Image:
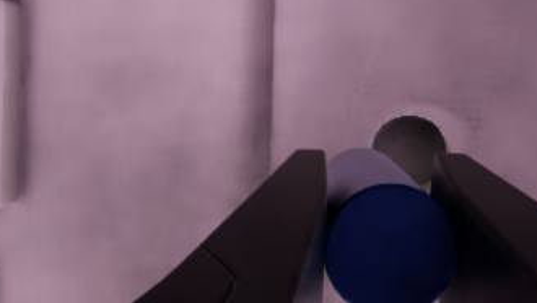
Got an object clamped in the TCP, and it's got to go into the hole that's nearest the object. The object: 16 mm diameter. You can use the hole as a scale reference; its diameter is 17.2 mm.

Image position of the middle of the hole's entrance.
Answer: (409, 154)
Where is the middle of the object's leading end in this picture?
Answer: (360, 191)
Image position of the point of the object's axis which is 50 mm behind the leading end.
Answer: (390, 251)
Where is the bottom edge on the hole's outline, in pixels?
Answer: (409, 194)
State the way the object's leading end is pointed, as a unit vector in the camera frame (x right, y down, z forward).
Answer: [0.00, -0.03, 1.00]
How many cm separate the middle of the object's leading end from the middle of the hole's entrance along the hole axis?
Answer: Can't tell exactly when looking along the axis: probably 1.80 to 3.60 cm. A side view would help.
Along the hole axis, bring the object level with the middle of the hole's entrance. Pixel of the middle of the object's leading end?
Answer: (366, 176)
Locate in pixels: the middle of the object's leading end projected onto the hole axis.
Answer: (412, 166)
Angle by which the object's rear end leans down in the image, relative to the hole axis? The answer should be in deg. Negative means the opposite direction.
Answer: +1
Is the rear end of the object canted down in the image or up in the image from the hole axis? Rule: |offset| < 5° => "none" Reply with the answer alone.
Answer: none
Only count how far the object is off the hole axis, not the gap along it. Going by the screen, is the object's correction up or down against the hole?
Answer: The correction is up on the screen.
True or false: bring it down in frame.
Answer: False
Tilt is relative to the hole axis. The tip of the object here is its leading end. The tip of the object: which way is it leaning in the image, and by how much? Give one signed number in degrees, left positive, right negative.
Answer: 7°
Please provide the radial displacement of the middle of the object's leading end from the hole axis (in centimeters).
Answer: 1.04 cm
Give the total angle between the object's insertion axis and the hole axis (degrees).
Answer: 7°
